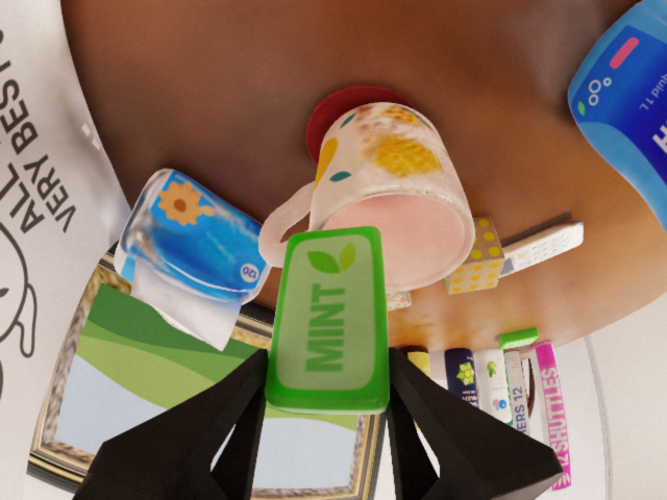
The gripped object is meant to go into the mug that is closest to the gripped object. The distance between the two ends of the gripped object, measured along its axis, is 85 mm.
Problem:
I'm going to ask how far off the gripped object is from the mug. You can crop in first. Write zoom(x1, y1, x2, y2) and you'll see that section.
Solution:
zoom(100, 60, 500, 460)
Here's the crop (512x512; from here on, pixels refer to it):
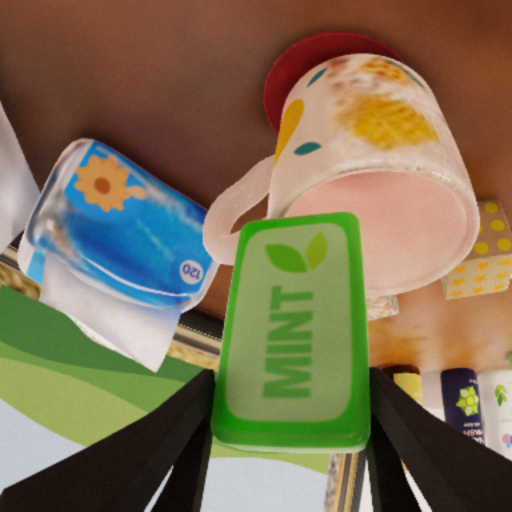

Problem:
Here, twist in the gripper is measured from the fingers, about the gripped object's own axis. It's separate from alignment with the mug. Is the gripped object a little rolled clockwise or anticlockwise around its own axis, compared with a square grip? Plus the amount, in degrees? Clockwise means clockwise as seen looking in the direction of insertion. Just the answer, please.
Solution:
anticlockwise, 14 degrees

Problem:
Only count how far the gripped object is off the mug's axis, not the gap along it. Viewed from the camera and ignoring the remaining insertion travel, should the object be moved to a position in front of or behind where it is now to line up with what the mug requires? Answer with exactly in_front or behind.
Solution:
behind

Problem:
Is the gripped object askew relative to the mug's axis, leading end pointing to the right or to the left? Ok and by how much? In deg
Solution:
0 degrees

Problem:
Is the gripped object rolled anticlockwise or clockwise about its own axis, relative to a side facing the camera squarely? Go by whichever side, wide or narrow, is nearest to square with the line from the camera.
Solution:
anticlockwise

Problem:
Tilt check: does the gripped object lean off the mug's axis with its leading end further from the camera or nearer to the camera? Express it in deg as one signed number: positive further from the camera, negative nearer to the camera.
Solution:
0

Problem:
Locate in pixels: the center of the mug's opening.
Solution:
(374, 245)

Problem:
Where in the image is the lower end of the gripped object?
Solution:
(302, 230)

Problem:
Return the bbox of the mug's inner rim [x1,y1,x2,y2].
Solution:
[277, 172, 470, 294]

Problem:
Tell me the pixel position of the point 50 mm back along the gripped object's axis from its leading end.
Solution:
(297, 347)

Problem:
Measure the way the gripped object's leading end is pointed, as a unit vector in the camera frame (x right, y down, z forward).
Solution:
[0.04, -0.80, 0.60]

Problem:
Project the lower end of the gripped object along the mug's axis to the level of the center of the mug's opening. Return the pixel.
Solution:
(303, 229)
